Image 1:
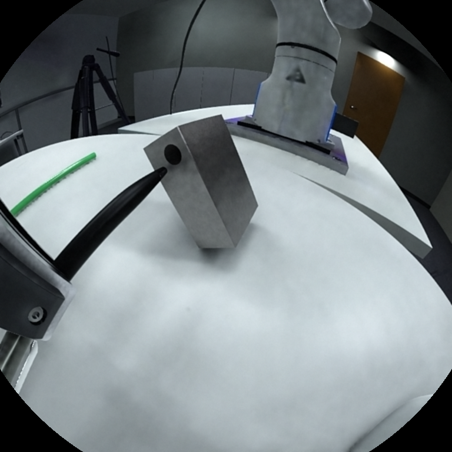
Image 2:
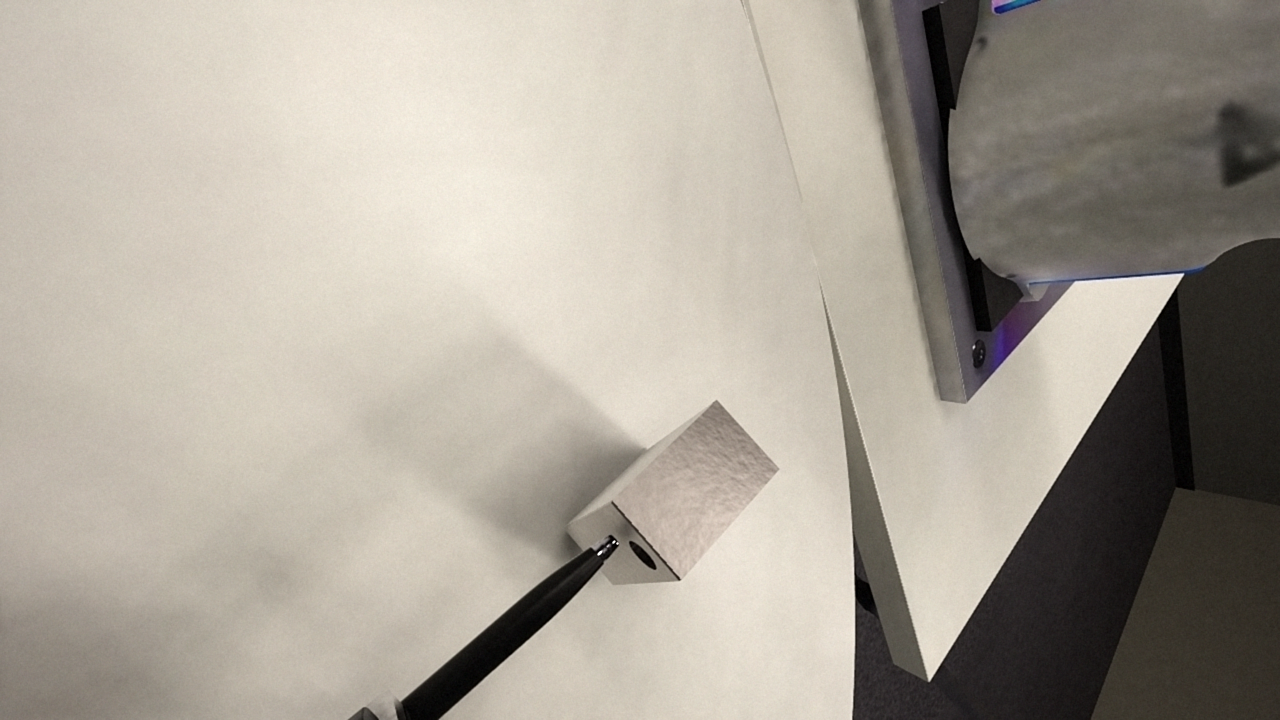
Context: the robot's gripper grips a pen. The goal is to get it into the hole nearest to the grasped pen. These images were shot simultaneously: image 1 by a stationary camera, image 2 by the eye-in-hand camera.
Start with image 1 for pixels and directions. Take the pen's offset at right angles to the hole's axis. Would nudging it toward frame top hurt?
No
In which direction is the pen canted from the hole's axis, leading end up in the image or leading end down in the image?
Up
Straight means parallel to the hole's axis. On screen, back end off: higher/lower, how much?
Lower, 5°
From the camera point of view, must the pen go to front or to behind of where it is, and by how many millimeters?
To front, 7.3 mm
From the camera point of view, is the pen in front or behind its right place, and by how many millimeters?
Behind, 7.3 mm
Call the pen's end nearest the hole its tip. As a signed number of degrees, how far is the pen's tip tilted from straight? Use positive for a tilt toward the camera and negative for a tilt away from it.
+4°
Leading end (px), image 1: (164, 169)
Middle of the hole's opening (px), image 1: (172, 154)
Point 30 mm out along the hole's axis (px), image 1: (117, 187)
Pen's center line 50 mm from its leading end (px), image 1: (77, 251)
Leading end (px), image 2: (615, 539)
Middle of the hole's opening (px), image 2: (642, 555)
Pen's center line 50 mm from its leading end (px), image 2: (447, 686)
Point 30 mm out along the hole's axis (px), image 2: (553, 649)
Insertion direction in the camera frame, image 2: [0.68, -0.57, 0.45]
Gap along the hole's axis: 1.5 mm
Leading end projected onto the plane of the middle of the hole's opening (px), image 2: (619, 535)
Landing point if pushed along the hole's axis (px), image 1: (166, 168)
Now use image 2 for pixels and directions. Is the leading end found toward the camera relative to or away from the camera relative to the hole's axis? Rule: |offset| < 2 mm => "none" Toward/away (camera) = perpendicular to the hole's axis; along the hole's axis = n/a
Away
